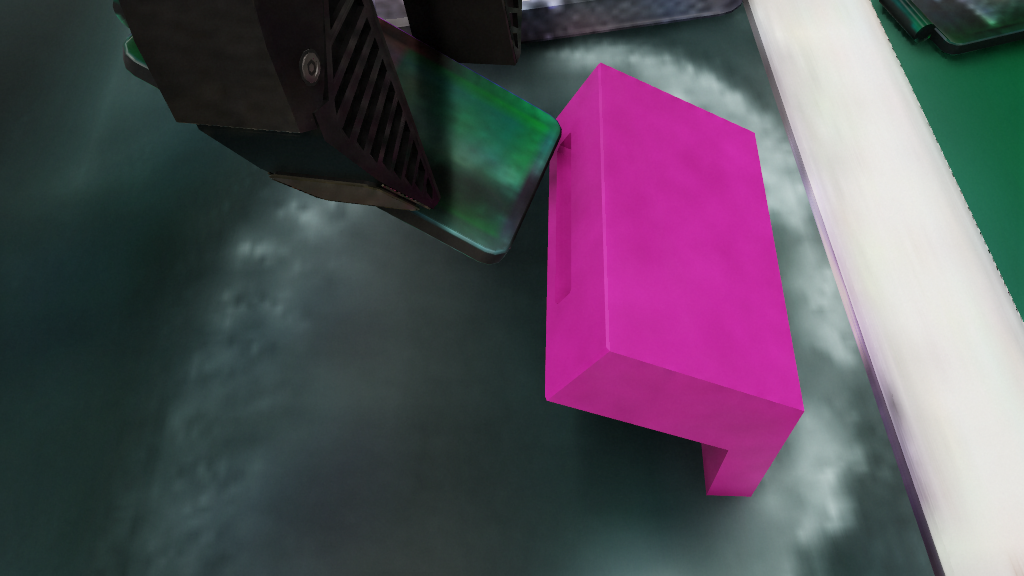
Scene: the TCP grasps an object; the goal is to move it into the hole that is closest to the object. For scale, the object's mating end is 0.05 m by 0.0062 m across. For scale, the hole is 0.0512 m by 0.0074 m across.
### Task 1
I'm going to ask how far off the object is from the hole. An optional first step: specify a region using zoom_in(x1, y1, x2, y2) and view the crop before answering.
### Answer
zoom_in(280, 0, 640, 360)
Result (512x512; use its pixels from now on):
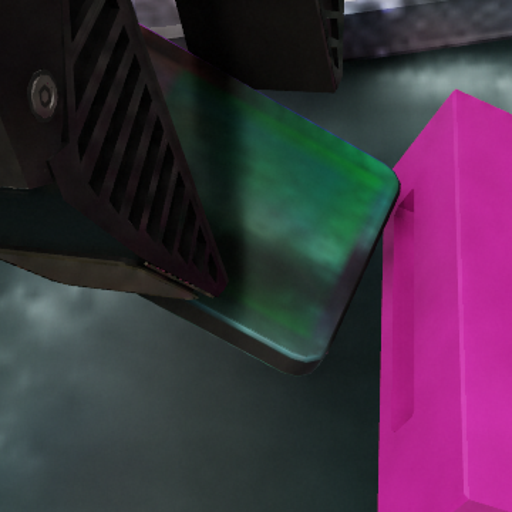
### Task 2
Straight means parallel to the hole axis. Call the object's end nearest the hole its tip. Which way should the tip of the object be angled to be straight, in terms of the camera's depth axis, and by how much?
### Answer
Away from the camera, 15°
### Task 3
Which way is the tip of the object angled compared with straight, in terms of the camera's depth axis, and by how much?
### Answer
Toward the camera, 15°
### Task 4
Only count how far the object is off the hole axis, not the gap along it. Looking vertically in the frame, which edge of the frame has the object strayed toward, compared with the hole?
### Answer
The top edge
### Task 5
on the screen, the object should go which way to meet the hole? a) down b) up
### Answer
a
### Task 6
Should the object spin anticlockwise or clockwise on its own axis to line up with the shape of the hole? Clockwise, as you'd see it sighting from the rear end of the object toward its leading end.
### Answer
Anticlockwise
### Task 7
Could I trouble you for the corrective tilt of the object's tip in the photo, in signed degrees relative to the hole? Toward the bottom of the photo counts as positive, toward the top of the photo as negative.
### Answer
-8°
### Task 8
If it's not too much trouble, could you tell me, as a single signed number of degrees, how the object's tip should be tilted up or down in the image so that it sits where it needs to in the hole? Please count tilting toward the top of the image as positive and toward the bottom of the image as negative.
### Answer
+8°
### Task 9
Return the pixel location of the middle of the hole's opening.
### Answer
(403, 304)
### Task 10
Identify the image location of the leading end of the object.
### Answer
(361, 276)
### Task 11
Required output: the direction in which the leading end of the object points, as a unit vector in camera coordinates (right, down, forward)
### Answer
[0.87, 0.47, 0.12]
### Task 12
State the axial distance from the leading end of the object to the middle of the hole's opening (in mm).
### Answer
9
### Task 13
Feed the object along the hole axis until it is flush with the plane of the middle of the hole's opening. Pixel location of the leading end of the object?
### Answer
(406, 293)
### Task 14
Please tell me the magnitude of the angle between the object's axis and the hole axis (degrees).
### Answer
17
